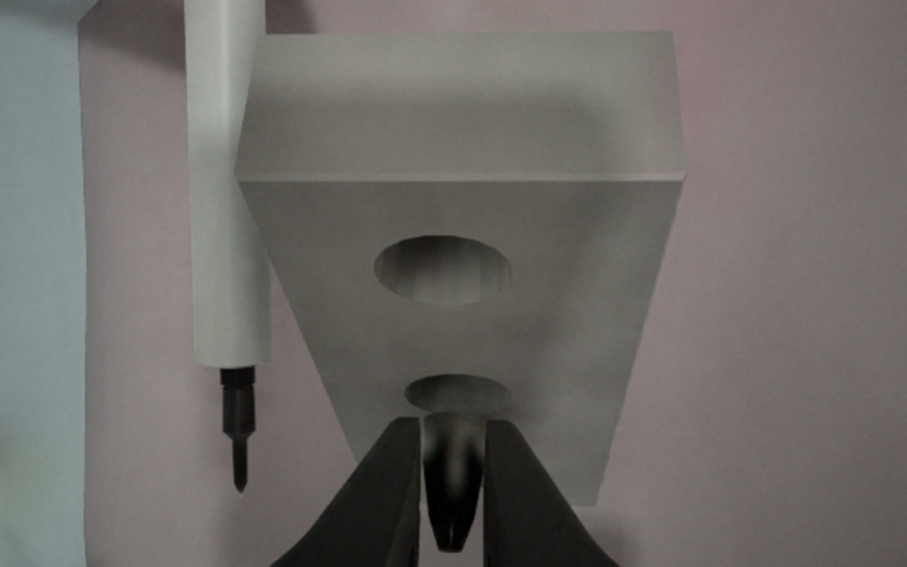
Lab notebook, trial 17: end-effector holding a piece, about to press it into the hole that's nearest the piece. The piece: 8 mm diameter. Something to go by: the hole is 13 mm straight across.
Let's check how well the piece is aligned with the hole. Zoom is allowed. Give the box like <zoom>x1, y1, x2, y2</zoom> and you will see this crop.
<zoom>350, 307, 610, 567</zoom>
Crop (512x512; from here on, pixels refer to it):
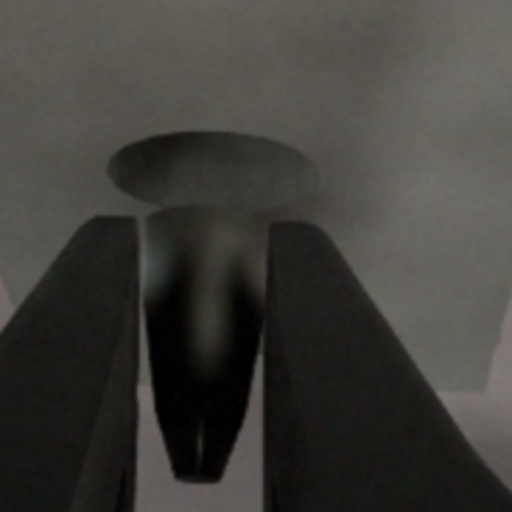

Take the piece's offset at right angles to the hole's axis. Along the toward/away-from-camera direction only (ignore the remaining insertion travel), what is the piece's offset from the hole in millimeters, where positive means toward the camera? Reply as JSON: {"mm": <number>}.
{"mm": -5.2}

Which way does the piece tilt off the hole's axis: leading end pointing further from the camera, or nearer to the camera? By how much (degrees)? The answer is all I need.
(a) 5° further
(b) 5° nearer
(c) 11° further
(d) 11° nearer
b

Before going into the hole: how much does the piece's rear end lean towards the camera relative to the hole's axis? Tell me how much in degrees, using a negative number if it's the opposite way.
-5

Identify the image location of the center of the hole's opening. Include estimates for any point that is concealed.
[212, 174]

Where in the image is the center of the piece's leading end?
[207, 219]

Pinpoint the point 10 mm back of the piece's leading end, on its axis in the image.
[202, 378]

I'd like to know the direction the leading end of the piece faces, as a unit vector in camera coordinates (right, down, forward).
[0.04, -0.91, 0.41]

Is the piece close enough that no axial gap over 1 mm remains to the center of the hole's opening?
yes

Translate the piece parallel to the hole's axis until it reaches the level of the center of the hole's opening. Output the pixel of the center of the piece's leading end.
[208, 206]
